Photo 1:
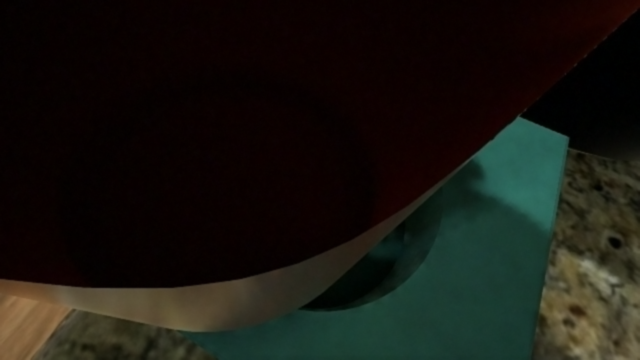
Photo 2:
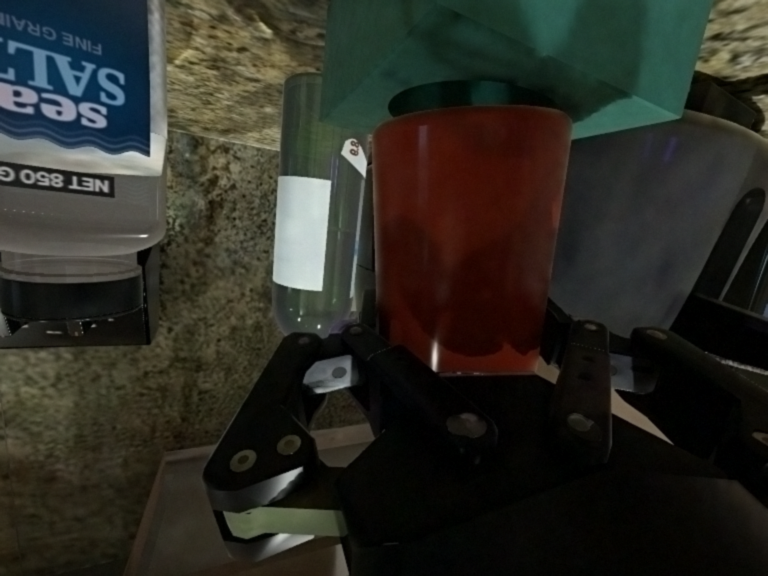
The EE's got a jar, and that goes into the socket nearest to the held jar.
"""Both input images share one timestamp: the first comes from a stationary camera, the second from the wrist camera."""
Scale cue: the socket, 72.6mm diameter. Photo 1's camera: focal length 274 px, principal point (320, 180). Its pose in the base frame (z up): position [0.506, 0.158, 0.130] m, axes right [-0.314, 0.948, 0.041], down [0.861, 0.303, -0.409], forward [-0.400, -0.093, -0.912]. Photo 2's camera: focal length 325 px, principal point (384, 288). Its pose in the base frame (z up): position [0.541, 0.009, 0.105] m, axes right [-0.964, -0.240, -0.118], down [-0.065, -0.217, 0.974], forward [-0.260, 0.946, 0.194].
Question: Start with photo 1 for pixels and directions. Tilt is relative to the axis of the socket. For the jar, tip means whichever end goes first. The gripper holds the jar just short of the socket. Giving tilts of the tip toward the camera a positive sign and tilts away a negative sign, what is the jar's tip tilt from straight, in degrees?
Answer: +5°
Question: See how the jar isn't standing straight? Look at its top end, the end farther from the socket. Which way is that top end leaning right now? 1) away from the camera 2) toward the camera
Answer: 1
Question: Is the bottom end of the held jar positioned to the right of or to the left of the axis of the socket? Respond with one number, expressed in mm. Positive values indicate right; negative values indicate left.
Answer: -22.9
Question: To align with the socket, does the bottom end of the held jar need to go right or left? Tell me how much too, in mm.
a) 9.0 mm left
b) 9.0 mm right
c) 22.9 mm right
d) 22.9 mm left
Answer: c
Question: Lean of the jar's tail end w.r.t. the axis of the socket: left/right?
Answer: Right
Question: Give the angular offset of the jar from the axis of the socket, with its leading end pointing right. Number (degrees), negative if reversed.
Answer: -9
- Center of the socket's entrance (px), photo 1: (322, 177)
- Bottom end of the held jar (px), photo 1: (237, 175)
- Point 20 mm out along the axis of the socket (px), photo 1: (326, 141)
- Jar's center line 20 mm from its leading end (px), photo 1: (230, 122)
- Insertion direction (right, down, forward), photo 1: [-0.04, 0.41, 0.91]
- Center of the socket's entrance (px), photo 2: (469, 117)
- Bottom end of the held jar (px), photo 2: (466, 122)
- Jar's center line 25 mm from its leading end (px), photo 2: (462, 191)
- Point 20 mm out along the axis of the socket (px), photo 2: (462, 164)
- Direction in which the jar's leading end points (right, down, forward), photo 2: [-0.02, -0.95, -0.32]
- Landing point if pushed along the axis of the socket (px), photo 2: (470, 96)
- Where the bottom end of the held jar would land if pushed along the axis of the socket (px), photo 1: (244, 188)
